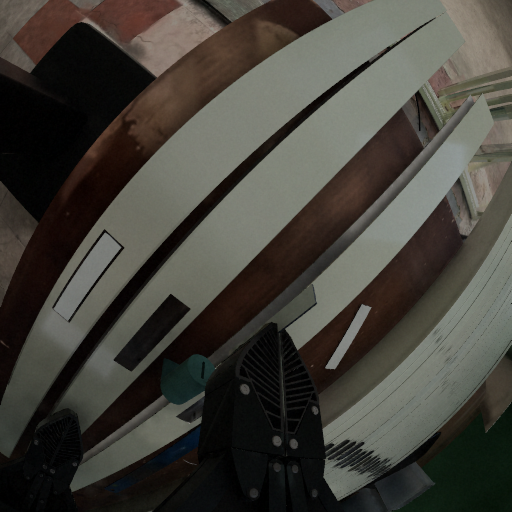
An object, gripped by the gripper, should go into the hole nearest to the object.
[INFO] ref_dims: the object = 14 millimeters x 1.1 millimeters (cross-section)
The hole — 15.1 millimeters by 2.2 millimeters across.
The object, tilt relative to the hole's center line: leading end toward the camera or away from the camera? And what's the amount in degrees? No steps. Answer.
away, 12 degrees

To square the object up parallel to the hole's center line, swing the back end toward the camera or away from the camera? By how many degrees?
away, 12 degrees

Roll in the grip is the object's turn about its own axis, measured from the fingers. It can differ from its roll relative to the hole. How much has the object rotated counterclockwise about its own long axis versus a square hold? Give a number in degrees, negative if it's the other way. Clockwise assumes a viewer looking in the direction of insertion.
-1

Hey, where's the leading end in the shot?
(228, 360)

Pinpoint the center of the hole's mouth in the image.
(203, 369)

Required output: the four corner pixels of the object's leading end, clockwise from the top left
(228, 351), (230, 351), (228, 369), (226, 368)

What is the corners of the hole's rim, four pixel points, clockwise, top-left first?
(202, 361), (205, 362), (203, 379), (200, 377)

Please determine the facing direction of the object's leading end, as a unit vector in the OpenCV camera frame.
[-0.61, 0.65, 0.45]

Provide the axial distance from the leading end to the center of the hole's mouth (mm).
21.5 mm

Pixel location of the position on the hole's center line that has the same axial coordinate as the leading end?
(223, 355)

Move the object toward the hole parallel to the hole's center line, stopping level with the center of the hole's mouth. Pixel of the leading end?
(208, 374)

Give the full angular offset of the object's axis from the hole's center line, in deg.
12 degrees
